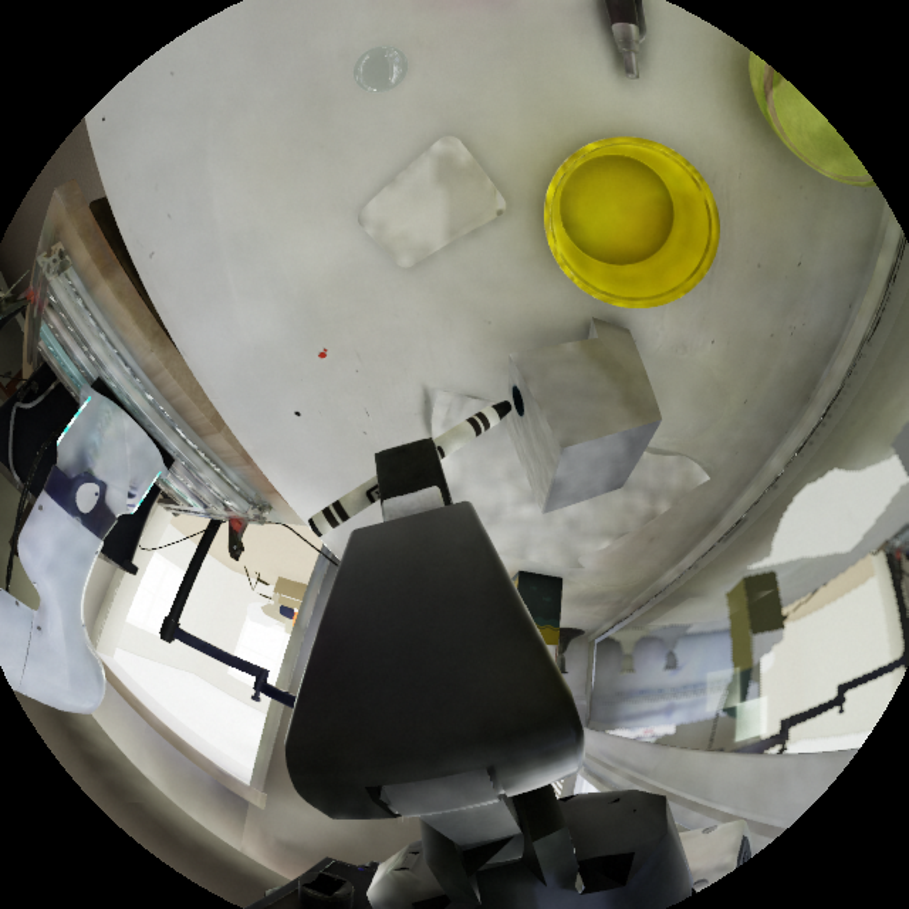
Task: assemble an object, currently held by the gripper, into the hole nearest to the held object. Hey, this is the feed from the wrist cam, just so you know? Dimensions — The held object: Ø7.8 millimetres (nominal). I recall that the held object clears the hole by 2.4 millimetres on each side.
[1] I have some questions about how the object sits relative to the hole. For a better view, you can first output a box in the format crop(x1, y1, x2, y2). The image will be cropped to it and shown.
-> crop(430, 330, 580, 480)
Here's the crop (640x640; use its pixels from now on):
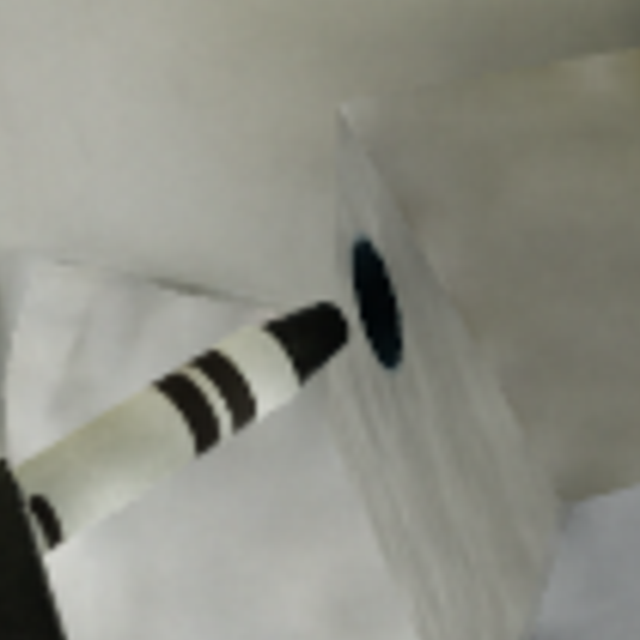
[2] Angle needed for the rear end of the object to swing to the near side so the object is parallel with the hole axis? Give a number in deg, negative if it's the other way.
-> -16
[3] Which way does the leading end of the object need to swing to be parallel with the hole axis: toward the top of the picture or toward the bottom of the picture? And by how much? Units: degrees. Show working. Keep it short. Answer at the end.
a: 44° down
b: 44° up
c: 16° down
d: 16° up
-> Leading end at [338, 319]
30 mm back along its center line: [81, 478]
If it were straight, that would be at [28, 395]
The difference has a component of 90.1 px toward the bottom of the picture
At about 11.11 px/mm, that's 90.1 / 11.11 = 8.1 mm
Its rear end leans asin(8.1 / 30) = 16° that way, so its leading end points toward the top of the picture
Answer: c
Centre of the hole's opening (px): [376, 304]
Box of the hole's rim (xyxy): [351, 237, 401, 370]
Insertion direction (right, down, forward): [0.96, -0.25, 0.07]
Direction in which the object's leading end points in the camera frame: [0.80, -0.52, 0.31]
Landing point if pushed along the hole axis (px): [362, 313]
